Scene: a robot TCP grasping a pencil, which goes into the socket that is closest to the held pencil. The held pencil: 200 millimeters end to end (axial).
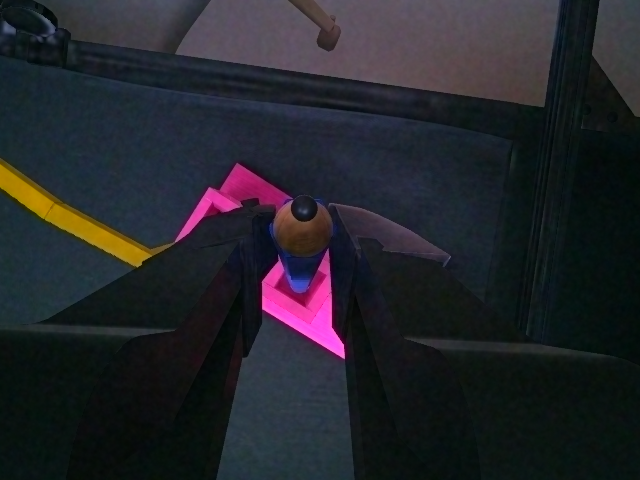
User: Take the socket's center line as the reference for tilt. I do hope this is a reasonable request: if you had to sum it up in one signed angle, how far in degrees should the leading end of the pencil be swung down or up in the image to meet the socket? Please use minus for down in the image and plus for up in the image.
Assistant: +11°
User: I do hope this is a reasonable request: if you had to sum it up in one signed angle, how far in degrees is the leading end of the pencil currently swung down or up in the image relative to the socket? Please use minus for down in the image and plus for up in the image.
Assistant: -11°
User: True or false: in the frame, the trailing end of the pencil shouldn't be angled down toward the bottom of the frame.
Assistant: False
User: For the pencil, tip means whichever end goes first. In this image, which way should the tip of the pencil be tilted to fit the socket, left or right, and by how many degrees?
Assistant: Left, 2 degrees
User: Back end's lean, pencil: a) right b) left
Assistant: b
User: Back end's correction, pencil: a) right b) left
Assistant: a
